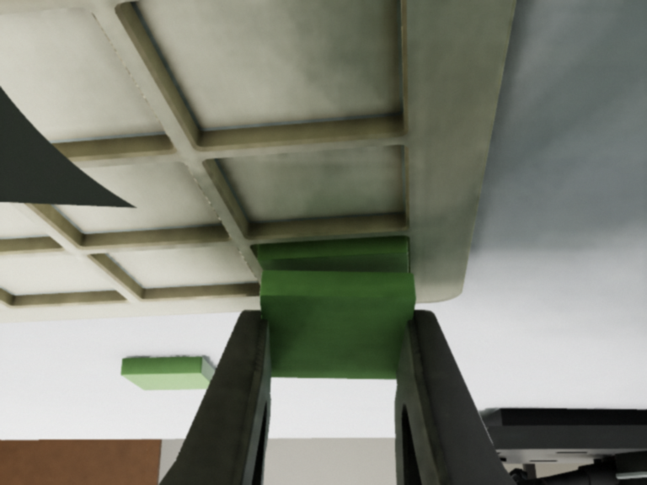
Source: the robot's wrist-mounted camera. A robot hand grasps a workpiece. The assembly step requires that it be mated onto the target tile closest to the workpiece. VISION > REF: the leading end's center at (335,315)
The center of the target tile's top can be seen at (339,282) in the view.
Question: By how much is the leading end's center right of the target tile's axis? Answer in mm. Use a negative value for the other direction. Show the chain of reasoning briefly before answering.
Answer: Leading end at (335,315), target tile at (339,282)
Gap along the axis ≈ 6.4 mm
Pushed straight on, it lands at (335,281)
Its miss has a component of 4.2 px left
Scale that way ≈ 5.52 px/mm
Offset = 4.2 / 5.52 = 0.8 mm
=> -0.8

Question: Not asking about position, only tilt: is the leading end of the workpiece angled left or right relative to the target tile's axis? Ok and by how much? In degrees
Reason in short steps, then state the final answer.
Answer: Leading end at (335,315)
10 mm back along its center line: (335,364)
If it were straight, that would be at (336,371)
The difference has a component of 0.6 px left
At about 5.89 px/mm, that's 0.6 / 5.89 = 0.1 mm
Its rear end leans asin(0.1 / 10) = 1° that way, so its leading end points right
=> Right, 1°

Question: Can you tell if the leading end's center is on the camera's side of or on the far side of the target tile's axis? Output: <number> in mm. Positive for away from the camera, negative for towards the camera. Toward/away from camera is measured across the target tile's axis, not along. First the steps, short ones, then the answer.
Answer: Leading end at (335,315), target tile at (339,282)
Gap along the axis ≈ 6.4 mm
Pushed straight on, it lands at (335,281)
Its miss has a component of 0.1 px towards the camera
Scale that way ≈ 1.86 px/mm
Offset = 0.1 / 1.86 = 0.1 mm
=> -0.1

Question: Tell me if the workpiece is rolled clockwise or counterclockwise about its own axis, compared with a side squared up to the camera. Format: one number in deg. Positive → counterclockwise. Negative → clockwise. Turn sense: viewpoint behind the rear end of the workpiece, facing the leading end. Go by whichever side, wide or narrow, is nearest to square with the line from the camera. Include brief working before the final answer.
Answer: Across its leading end, its midline runs from (265,314) to (406,317)
Square to the camera, that would run from (265,316) to (406,315)
So it's rolled about 2° clockwise
=> -2

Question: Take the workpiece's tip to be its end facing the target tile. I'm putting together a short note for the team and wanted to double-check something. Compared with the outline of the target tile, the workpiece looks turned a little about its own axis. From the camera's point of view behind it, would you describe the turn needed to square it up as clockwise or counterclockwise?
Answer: Counterclockwise

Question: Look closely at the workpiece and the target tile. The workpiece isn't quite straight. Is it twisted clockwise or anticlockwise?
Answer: clockwise

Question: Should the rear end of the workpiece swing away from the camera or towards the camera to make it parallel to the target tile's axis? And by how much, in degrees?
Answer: Away, 19°

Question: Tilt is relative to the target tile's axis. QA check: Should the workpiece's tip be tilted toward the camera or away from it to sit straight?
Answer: The tip should be tilted 19° toward the camera.

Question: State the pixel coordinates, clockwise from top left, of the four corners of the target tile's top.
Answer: (255,260), (408,251), (410,300), (282,306)

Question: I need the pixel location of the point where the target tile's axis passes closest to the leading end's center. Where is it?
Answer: (339,315)
